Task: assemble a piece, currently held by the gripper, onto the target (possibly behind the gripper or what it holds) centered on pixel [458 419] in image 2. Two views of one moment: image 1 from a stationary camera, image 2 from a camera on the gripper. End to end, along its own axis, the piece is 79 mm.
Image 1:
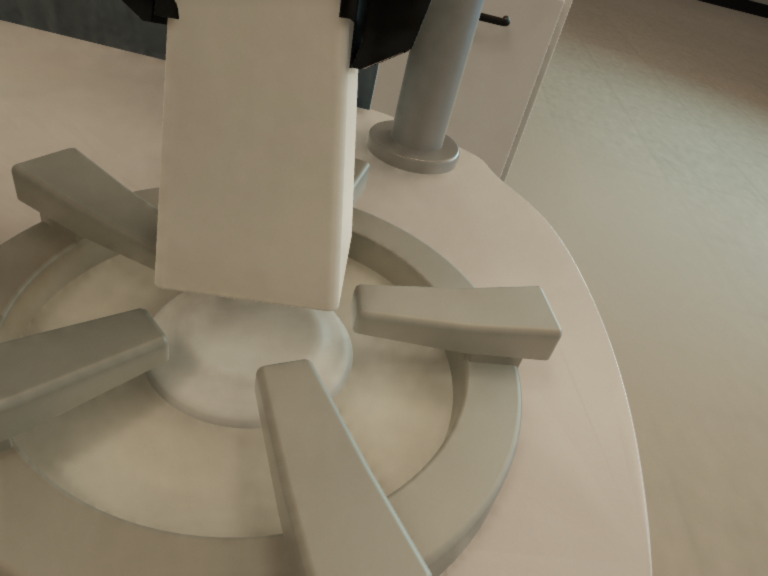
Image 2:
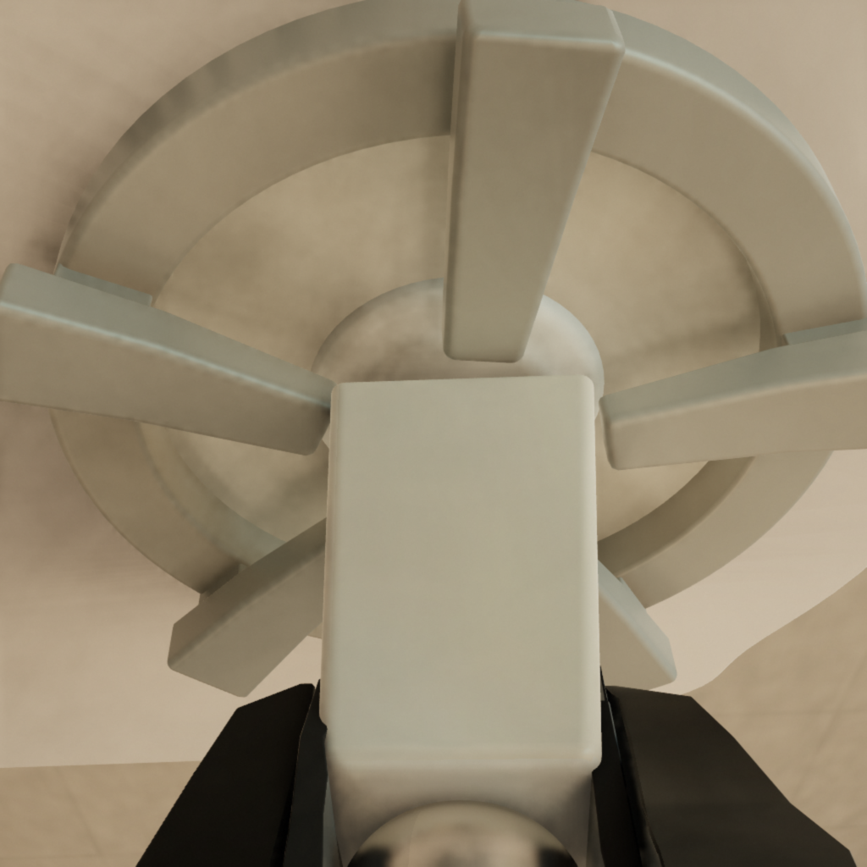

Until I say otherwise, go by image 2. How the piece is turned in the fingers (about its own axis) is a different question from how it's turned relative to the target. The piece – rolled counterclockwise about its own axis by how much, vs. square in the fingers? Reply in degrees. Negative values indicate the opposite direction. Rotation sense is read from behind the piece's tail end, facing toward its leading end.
1
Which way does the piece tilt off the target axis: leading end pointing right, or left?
right
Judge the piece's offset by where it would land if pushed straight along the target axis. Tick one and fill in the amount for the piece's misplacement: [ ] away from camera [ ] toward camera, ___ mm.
Toward camera, 5 mm
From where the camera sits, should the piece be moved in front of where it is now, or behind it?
behind
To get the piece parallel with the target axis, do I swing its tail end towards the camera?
no
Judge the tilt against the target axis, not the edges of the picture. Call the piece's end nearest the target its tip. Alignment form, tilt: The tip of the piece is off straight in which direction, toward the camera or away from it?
The tip is off straight by 7° away from the camera.
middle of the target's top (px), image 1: x=253, y=327
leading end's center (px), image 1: x=264, y=258
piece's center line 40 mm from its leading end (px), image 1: x=272, y=69
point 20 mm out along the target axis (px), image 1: x=258, y=259
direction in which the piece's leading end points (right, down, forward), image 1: [-0.14, 0.85, 0.51]
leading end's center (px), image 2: x=466, y=478
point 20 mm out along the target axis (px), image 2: x=465, y=512
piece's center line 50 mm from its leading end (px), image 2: x=464, y=770
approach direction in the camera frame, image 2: [-0.04, -0.70, 0.72]
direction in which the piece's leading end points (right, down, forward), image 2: [0.03, -0.61, 0.79]
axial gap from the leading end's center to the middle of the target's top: 17 mm
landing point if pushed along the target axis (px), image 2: x=459, y=399
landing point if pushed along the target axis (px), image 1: x=259, y=315
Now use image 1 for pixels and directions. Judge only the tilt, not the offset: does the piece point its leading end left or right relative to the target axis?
right
